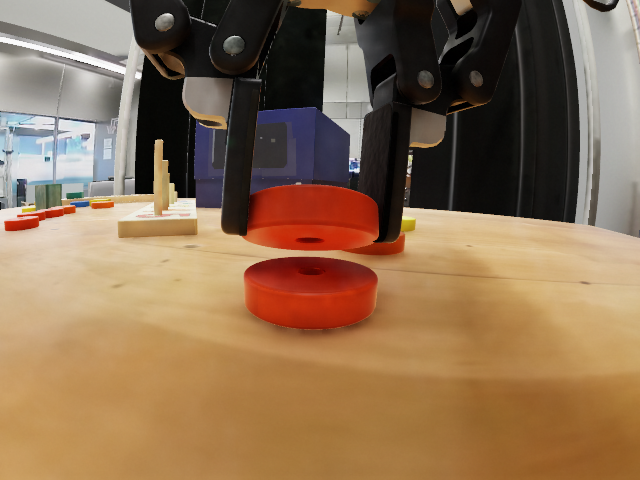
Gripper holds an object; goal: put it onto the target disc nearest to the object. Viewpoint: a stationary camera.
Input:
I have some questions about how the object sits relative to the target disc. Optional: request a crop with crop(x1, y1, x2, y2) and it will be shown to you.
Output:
crop(160, 90, 450, 380)
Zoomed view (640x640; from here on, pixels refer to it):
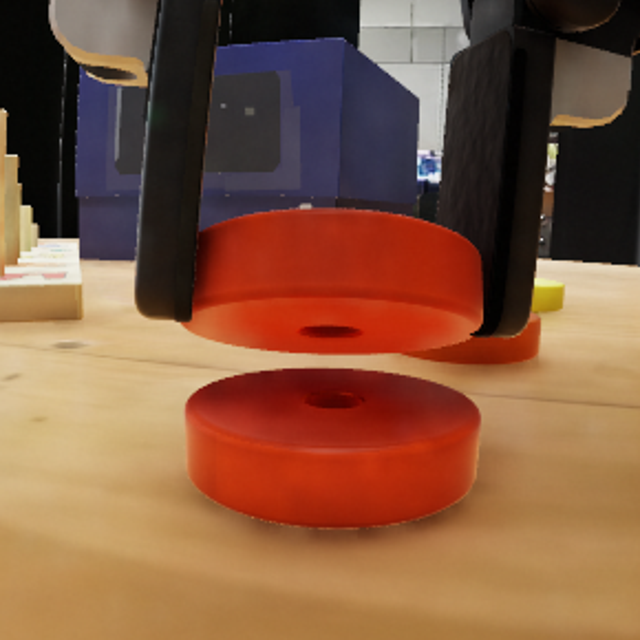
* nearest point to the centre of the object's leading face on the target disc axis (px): (335, 331)
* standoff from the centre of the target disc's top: 9 mm
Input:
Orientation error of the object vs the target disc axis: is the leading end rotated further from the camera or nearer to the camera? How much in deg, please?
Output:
21 degrees nearer
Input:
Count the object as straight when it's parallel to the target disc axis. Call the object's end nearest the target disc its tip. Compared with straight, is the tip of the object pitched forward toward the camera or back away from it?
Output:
The tip is pitched forward toward the camera.
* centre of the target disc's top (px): (333, 399)
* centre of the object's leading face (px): (330, 332)
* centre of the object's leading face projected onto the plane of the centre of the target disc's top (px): (328, 401)
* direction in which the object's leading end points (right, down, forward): [-0.01, 0.98, -0.19]
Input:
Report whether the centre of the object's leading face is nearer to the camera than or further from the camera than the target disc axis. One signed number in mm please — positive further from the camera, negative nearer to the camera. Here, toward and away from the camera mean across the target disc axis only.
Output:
-1
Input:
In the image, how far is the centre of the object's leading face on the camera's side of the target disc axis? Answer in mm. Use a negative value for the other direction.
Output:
1
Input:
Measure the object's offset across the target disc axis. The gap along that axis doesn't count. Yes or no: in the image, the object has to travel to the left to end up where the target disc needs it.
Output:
No
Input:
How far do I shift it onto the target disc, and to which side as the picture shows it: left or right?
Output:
1 mm to the right
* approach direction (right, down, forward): [-0.03, 0.98, 0.17]
